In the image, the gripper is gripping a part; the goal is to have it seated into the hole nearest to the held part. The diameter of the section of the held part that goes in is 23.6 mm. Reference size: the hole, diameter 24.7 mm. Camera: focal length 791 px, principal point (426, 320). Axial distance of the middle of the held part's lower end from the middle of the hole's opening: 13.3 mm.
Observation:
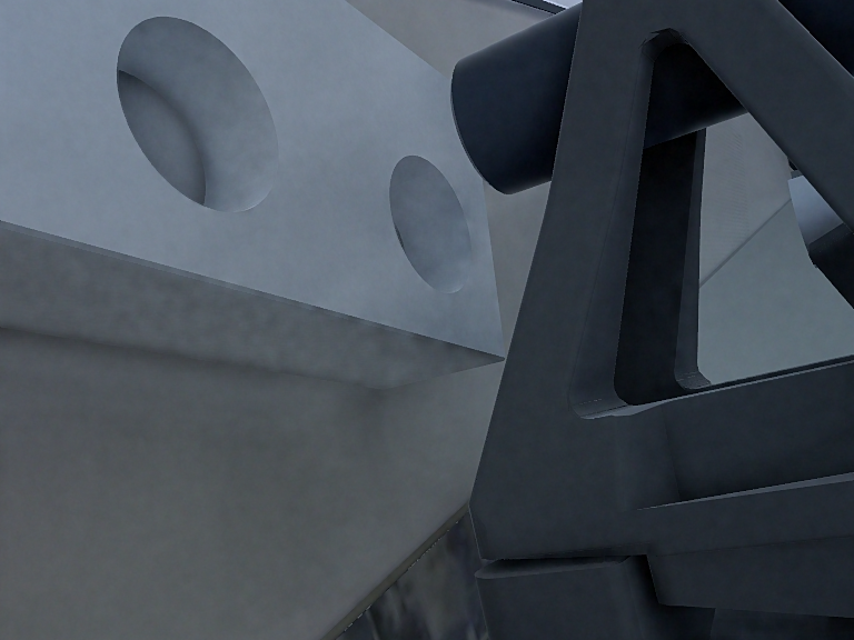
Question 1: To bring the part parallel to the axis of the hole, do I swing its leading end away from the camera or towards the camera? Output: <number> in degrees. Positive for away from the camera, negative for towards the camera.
-1

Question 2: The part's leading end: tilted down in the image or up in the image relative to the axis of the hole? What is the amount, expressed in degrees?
1° up

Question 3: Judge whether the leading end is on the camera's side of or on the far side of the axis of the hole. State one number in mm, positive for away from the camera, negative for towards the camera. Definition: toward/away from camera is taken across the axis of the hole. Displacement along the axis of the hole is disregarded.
5

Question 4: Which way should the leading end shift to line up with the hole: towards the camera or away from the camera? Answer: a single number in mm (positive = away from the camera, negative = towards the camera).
-5

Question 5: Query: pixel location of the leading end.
(486, 127)

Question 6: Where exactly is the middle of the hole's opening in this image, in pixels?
(433, 224)

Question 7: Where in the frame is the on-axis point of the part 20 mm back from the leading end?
(598, 82)

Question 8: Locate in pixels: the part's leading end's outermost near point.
(456, 136)

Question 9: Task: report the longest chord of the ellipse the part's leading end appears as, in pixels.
145

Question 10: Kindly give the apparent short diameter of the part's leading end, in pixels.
59

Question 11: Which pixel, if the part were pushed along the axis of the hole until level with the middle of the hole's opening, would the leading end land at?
(421, 155)

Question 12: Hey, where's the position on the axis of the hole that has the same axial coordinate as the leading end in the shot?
(500, 199)

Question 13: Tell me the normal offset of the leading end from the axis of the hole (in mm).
13
